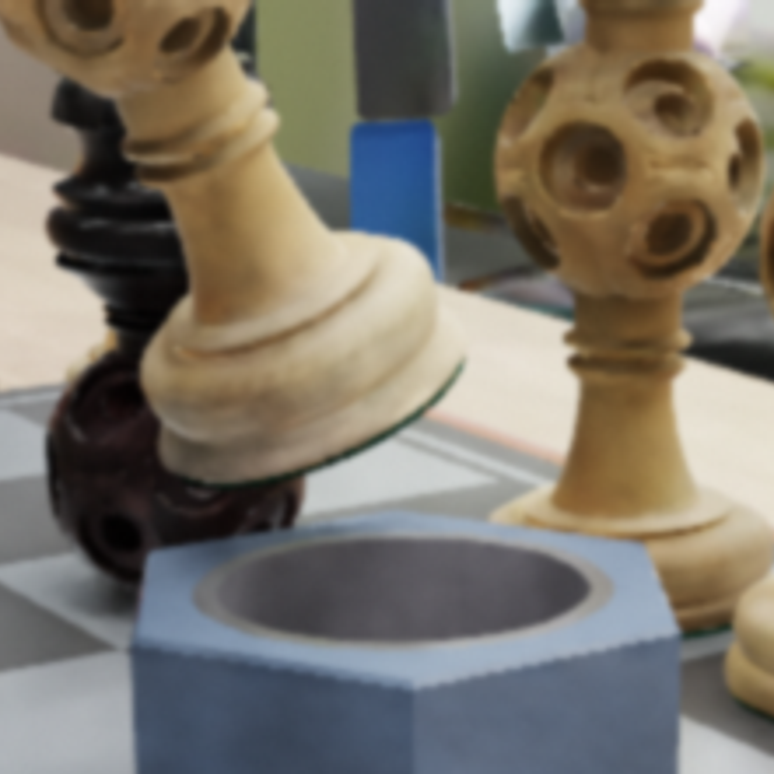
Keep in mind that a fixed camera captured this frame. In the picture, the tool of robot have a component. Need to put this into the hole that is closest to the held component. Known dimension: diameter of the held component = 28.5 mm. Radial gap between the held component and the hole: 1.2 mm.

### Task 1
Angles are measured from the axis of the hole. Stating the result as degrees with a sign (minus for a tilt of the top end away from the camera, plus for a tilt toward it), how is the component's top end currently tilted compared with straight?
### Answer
+12°
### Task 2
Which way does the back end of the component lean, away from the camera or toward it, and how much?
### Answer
Toward the camera, 12 degrees.
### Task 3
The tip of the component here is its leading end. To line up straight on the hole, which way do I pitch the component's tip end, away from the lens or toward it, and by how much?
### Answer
Toward the lens, 12°
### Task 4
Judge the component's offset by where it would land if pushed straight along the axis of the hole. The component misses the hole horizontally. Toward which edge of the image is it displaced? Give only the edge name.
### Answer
left
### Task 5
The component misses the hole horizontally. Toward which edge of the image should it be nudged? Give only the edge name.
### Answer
right
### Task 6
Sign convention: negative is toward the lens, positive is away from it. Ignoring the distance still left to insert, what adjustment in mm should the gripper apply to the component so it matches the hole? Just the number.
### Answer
-16
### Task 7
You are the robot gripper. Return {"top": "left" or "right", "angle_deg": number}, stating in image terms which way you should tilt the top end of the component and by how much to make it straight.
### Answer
{"top": "right", "angle_deg": 20}
